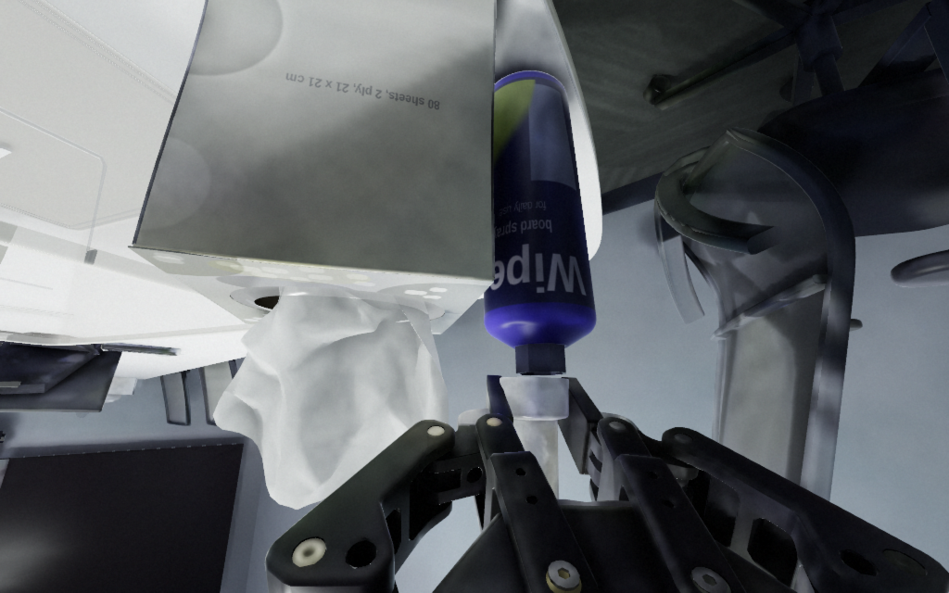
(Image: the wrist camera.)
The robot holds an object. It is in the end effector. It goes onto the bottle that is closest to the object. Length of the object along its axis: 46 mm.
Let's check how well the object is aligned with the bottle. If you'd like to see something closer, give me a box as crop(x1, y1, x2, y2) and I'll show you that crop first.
crop(490, 340, 620, 470)
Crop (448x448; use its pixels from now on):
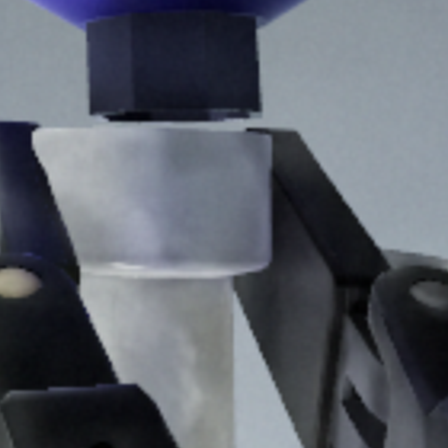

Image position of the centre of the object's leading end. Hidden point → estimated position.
(149, 132)

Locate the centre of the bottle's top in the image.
(176, 116)

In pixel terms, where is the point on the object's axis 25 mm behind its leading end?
(153, 351)

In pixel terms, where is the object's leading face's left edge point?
(32, 130)

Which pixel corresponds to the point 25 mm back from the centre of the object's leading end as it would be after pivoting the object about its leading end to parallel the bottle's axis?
(158, 352)

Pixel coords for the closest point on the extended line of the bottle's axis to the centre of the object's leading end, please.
(177, 138)

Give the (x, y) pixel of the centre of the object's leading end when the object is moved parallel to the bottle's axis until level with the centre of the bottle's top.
(149, 109)

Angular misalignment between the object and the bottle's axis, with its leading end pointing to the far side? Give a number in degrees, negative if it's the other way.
-2

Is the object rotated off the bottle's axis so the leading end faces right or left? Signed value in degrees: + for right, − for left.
1

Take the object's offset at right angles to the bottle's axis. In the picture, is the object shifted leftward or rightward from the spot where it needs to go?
It's shifted leftward.

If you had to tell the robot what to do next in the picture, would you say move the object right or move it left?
I'd say move it right.

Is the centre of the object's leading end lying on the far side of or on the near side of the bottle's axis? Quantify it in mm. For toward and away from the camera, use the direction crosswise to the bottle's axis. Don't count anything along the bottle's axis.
Unclear from this view: somewhere between 21.0 mm to the near side and 0.0 mm. I'd look again from closer, or from another side.

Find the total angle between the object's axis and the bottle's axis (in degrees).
2 degrees
